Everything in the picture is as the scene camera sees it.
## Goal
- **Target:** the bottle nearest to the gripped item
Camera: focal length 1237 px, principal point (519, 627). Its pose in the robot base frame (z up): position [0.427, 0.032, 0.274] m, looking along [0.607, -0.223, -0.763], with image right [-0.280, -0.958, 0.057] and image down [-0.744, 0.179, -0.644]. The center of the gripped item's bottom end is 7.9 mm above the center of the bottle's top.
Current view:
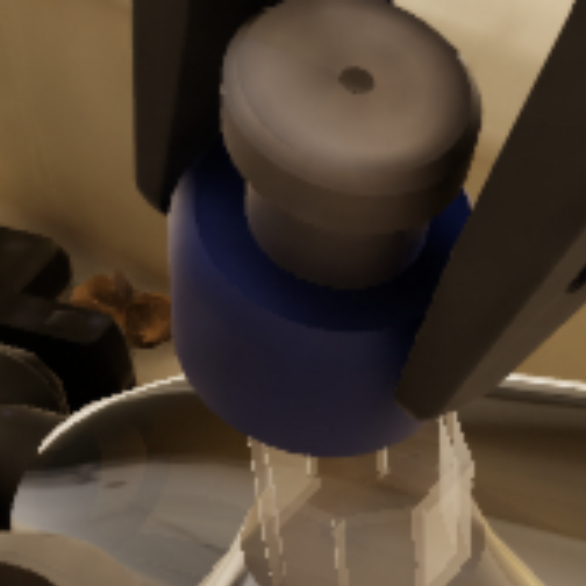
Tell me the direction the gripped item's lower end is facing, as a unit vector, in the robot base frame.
[0.33, 0.09, -0.94]

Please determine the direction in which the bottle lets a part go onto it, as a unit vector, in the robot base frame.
[0.00, 0.00, -1.00]

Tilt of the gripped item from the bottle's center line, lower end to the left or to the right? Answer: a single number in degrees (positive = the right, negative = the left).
-8

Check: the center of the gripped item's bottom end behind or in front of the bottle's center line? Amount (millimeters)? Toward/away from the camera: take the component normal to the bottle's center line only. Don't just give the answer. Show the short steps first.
Lower end at (320, 331), bottle at (359, 448)
Gap along the axis ≈ 7.9 mm
Pushed straight on, it lands at (326, 398)
Its miss has a component of 51.4 px away from the viewer
Scale that way ≈ 6.94 px/mm
Offset = 51.4 / 6.94 = 7.4 mm
Answer: 7.4 mm behind

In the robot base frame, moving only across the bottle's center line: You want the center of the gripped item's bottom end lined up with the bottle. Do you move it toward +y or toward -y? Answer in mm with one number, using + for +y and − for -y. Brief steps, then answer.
Move to the right ≈ 2.8 mm, along [-0.15, -0.99, 0.00]
Move away from the viewer ≈ -7.4 mm, along [0.99, -0.15, 0.00]
y: 2.8 × -0.99 + -7.4 × -0.15 = -1.7 mm
Answer: -1.7

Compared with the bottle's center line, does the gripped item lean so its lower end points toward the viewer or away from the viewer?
away

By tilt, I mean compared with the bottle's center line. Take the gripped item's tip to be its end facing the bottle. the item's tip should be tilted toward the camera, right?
yes

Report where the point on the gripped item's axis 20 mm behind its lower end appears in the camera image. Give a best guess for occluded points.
(342, 179)

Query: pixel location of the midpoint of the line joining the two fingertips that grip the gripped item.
(313, 303)

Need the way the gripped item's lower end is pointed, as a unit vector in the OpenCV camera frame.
[-0.23, 0.37, 0.90]

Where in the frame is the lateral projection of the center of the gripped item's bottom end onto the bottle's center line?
(356, 381)
